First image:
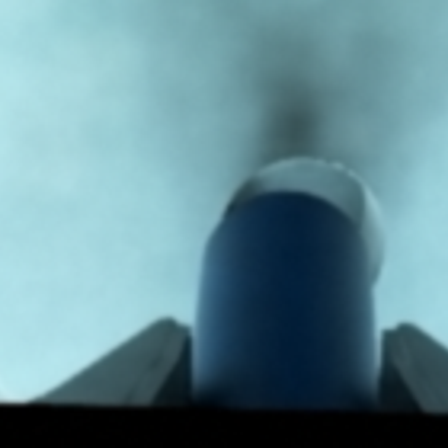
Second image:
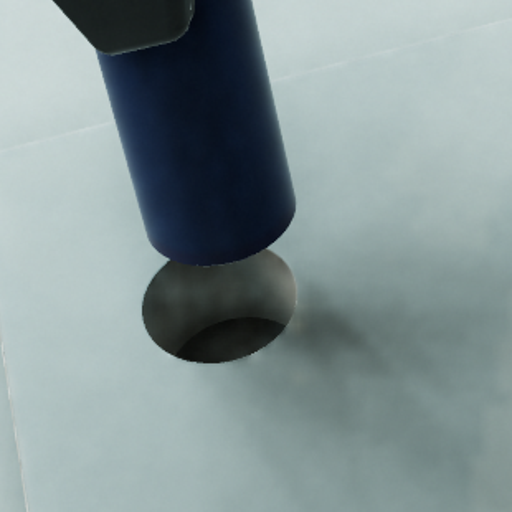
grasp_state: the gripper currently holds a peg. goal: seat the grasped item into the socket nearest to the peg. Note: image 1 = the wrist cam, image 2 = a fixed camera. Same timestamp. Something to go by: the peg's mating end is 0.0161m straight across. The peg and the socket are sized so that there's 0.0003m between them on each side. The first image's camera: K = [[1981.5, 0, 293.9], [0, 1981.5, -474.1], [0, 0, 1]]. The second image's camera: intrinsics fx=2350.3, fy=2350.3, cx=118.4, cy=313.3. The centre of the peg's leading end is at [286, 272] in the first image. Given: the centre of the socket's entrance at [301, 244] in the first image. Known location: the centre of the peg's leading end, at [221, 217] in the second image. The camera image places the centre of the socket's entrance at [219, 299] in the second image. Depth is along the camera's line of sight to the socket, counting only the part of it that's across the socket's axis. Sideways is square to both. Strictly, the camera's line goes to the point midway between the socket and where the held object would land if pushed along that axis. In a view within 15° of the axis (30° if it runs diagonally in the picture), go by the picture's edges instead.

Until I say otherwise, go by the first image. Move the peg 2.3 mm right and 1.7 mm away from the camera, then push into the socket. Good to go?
Not yet. Tilt the peg's tail end 8.0° right and 3.1° towards the camera, pivoting on its leading end. Then make that move, and guide it straight in.
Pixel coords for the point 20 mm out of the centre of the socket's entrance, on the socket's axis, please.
[327, 311]
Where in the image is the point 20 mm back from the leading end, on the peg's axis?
[284, 371]
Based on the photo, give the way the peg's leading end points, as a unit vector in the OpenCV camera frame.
[0.00, -0.04, 1.00]
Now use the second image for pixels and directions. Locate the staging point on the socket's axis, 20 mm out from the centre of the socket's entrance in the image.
[185, 177]
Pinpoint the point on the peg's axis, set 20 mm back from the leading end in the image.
[183, 66]
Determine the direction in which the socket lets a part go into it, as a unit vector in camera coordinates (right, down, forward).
[0.20, 0.62, 0.76]
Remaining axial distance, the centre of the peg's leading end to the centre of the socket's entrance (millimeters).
11.1 mm
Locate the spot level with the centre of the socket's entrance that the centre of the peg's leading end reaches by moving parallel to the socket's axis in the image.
[238, 284]
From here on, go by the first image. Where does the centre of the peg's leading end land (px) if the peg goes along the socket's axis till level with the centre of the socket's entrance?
[274, 237]
